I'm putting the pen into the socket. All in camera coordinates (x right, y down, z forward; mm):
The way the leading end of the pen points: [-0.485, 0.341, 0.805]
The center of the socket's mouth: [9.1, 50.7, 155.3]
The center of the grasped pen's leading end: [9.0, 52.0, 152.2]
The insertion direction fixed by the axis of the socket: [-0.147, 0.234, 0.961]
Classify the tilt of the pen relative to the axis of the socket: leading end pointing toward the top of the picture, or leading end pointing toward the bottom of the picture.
down
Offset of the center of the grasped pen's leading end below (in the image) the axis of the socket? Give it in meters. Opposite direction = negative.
0.0020
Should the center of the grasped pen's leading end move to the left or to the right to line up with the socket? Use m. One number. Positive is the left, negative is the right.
-0.0004
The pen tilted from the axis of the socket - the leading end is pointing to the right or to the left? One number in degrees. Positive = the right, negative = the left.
-21
